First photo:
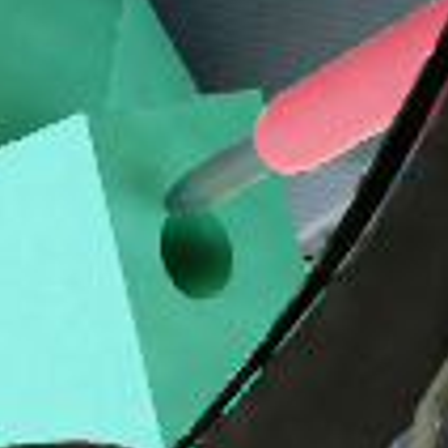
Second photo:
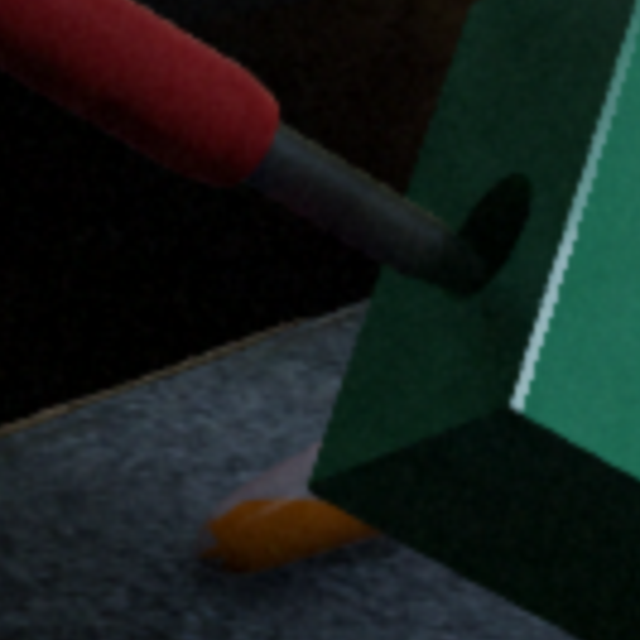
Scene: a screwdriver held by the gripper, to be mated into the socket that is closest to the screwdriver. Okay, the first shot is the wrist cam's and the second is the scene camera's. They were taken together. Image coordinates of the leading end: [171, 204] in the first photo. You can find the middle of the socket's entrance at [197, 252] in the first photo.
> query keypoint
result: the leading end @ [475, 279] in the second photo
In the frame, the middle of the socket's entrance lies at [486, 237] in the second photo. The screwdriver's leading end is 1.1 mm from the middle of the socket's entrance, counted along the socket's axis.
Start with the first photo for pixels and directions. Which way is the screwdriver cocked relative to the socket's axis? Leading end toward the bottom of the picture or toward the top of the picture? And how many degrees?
4.9° down
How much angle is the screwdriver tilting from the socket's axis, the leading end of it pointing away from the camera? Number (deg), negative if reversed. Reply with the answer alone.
8.6
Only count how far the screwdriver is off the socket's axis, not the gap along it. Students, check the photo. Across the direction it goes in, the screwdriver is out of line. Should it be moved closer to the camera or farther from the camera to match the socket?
Farther
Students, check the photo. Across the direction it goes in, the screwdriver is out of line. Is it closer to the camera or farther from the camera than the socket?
Closer
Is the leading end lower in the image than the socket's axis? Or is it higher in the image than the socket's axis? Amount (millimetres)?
4.6 mm higher
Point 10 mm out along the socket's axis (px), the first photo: [278, 219]
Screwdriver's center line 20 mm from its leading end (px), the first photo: [306, 125]
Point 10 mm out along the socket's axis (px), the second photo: [340, 154]
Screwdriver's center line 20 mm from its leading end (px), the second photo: [195, 111]
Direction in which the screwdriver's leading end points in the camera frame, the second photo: [0.82, 0.46, 0.35]
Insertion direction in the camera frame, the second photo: [0.86, 0.47, 0.18]
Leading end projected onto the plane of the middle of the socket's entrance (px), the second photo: [492, 289]
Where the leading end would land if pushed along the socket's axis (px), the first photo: [162, 207]
